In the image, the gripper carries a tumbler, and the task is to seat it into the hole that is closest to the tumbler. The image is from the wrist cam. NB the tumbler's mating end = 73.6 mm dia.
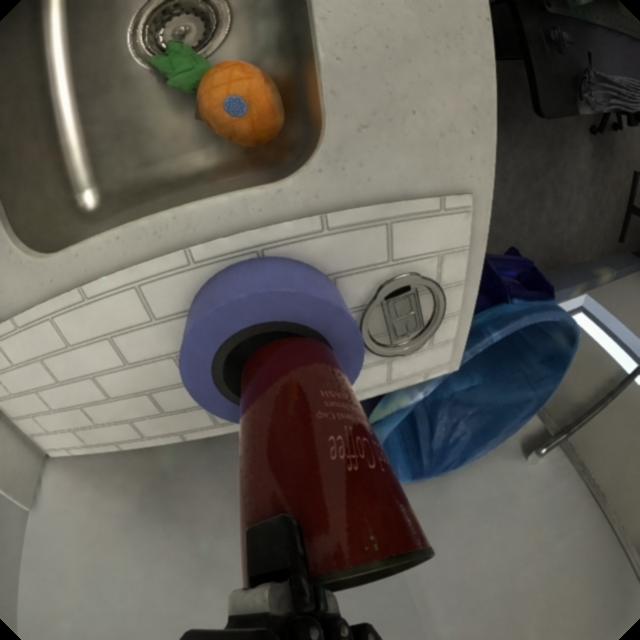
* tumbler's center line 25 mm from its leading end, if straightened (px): [297, 402]
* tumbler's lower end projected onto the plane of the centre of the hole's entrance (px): [289, 369]
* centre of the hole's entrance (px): [274, 372]
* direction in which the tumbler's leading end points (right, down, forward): [-0.21, -0.56, 0.80]

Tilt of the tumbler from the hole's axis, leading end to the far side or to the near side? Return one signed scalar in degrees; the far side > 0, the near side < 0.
1

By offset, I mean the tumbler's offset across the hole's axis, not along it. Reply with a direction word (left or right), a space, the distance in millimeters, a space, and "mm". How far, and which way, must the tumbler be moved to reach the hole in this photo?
left 12 mm

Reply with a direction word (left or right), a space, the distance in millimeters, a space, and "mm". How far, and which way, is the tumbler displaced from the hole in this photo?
right 12 mm

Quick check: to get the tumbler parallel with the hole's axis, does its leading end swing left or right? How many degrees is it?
left, 1 degree
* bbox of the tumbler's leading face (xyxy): [242, 336, 338, 406]
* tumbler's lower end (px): [291, 374]
